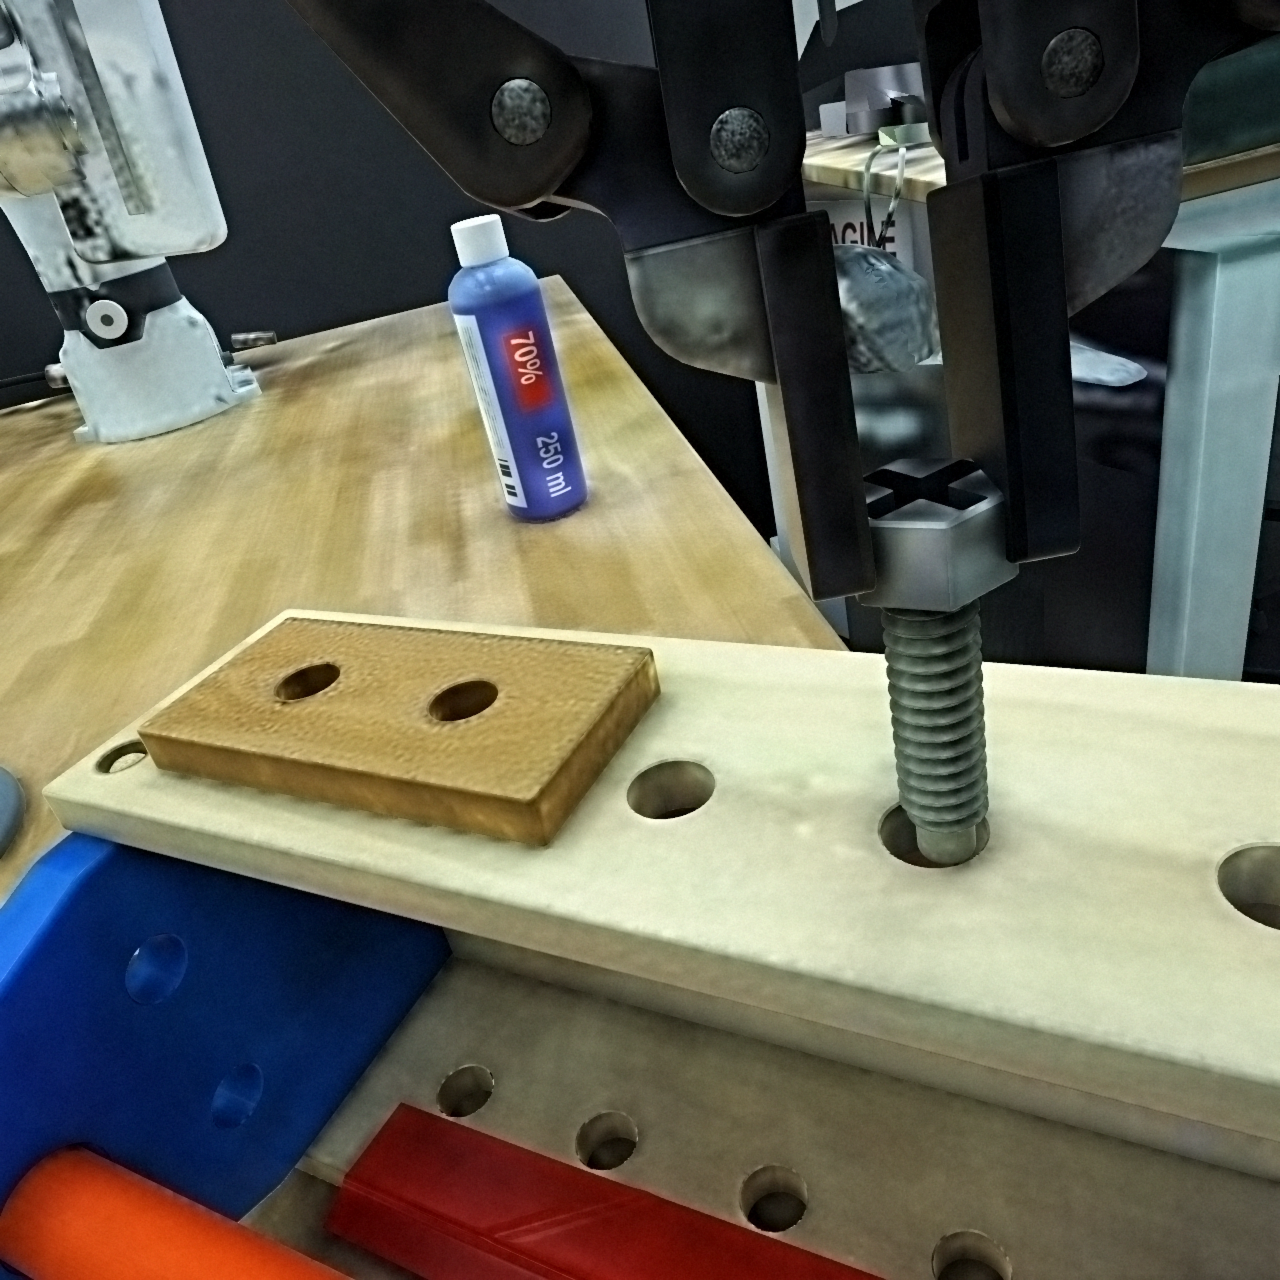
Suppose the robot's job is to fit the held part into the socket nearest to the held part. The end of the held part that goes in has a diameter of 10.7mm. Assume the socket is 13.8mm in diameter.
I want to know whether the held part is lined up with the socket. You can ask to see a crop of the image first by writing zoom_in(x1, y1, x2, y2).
zoom_in(800, 560, 1260, 1020)
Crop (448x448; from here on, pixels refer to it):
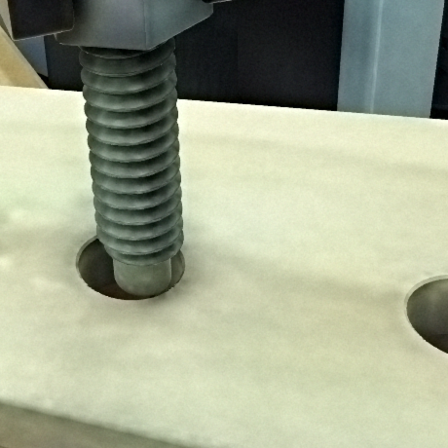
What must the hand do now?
Move the held part 2 mm left and 4 mm away from the camera. Then push it straight in.
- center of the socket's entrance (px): (129, 262)
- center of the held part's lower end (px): (142, 279)
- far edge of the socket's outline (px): (127, 229)
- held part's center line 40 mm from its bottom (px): (123, 19)
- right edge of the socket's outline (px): (182, 262)
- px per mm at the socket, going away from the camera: 4.9
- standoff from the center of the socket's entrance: 0 mm
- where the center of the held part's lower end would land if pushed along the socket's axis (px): (143, 281)
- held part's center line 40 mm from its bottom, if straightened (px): (127, 20)
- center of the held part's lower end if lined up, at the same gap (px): (129, 260)
